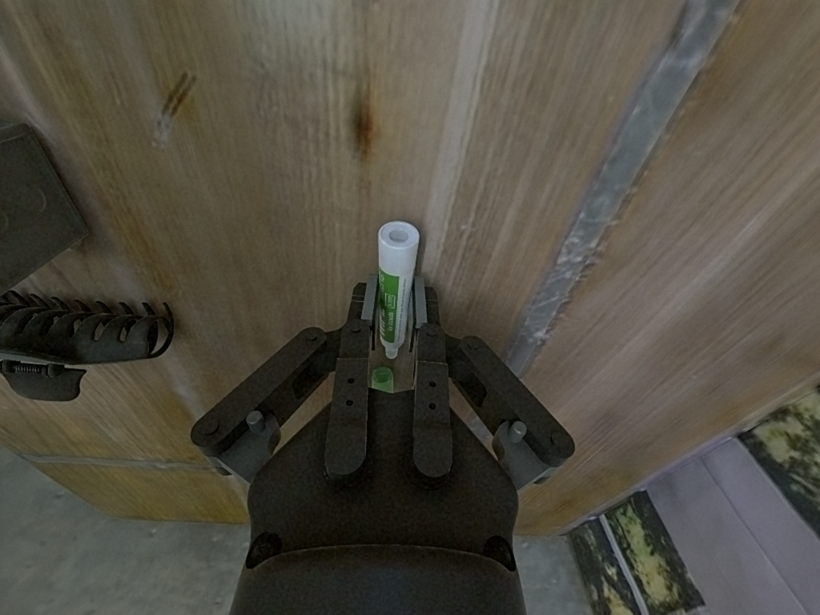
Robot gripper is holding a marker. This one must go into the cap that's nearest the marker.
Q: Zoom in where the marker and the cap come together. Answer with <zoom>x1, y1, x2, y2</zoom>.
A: <zoom>340, 320, 440, 420</zoom>
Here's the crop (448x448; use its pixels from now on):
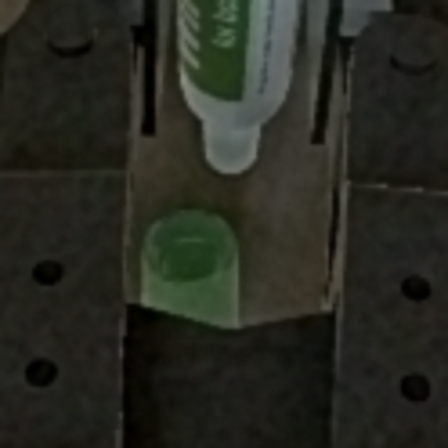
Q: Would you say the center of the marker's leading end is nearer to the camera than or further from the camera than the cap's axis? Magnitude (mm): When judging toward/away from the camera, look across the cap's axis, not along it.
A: Further, 4 mm
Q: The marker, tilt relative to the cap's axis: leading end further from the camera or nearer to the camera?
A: Further
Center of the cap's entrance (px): (190, 246)
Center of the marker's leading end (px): (223, 172)
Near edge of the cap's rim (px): (189, 281)
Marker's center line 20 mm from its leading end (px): (227, 110)
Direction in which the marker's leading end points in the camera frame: [-0.08, 0.59, 0.80]
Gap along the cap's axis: 14 mm
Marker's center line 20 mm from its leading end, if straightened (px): (224, 90)
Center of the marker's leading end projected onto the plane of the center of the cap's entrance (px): (222, 224)
